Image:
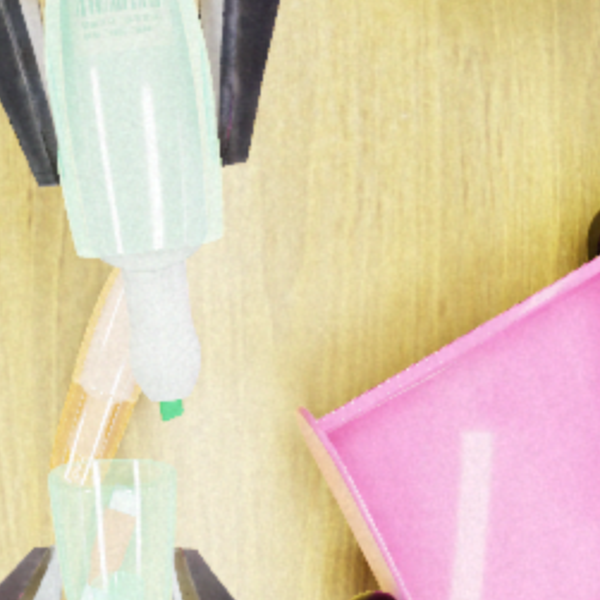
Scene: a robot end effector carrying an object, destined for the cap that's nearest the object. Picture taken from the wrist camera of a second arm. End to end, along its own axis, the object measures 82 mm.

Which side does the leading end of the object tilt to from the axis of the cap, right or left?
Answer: right
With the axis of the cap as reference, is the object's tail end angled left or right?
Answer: left
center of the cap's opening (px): (112, 473)
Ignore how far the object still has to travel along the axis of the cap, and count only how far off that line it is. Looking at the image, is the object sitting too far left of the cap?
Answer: No
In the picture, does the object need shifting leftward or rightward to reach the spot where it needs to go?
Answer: It needs shifting leftward.
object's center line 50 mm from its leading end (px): (138, 148)
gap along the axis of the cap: 10.7 mm
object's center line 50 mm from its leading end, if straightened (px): (170, 146)
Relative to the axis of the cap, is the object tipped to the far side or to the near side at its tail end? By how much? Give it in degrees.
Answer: near side, 3 deg
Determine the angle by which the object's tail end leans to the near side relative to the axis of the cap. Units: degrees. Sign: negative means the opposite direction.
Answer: 3
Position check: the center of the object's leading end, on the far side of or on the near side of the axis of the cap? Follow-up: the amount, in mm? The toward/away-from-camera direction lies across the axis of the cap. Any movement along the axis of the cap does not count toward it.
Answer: near side, 0.6 mm
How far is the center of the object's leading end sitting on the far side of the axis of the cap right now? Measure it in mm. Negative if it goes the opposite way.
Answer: -0.6
